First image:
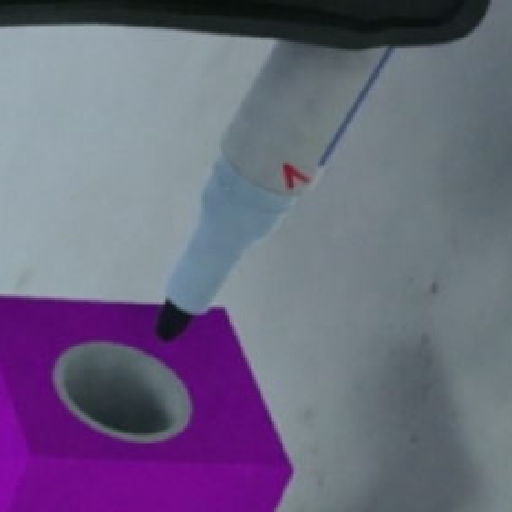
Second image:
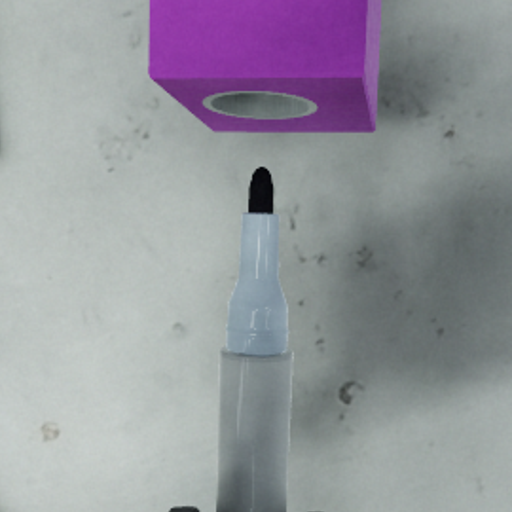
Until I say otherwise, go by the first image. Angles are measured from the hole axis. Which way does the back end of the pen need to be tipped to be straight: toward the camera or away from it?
The back end needs to be tipped toward the camera.
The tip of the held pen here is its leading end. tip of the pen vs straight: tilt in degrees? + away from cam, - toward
-2°
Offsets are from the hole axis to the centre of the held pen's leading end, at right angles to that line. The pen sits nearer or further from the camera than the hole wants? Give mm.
Further, 1 mm.
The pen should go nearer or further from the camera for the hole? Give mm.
Nearer, 1 mm.
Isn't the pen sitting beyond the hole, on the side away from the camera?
Yes
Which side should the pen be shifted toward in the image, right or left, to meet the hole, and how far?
Left, 2 mm
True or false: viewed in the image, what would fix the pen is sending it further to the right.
False
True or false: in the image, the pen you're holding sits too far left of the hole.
False
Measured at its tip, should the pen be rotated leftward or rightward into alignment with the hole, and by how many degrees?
Rightward, 6°
